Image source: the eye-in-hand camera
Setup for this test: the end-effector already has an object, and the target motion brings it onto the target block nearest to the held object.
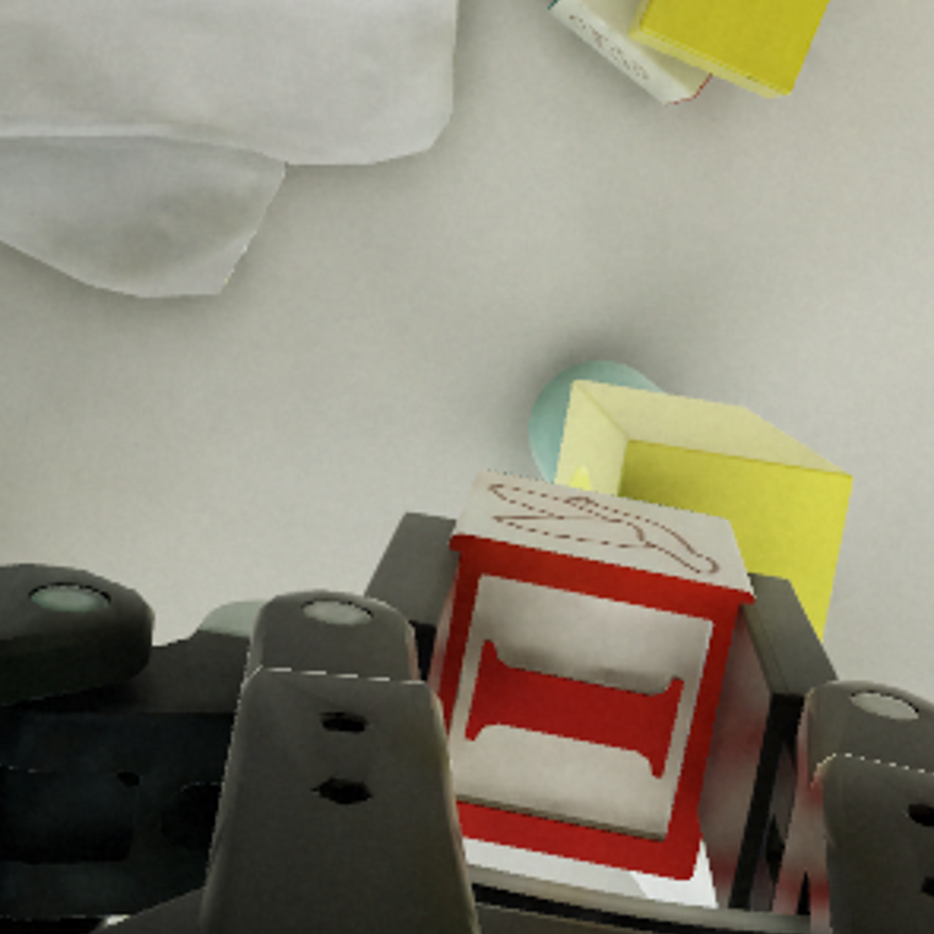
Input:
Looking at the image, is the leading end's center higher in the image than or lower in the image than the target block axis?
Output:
lower
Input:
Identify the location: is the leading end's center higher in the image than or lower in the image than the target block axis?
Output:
lower
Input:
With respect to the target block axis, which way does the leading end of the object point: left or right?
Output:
right
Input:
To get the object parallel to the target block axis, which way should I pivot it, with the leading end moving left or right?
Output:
left
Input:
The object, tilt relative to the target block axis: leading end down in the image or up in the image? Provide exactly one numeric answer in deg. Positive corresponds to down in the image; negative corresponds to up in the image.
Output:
-1
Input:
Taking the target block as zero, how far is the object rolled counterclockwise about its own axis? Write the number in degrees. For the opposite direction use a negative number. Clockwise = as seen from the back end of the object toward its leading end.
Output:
-1
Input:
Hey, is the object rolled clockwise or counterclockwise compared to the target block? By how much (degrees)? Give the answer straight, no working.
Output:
clockwise, 1°
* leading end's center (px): [578, 616]
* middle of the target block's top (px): [721, 572]
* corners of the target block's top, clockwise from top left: [628, 437], [857, 475], [812, 702], [584, 670]
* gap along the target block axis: 11.3 mm
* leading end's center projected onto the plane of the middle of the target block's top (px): [567, 591]
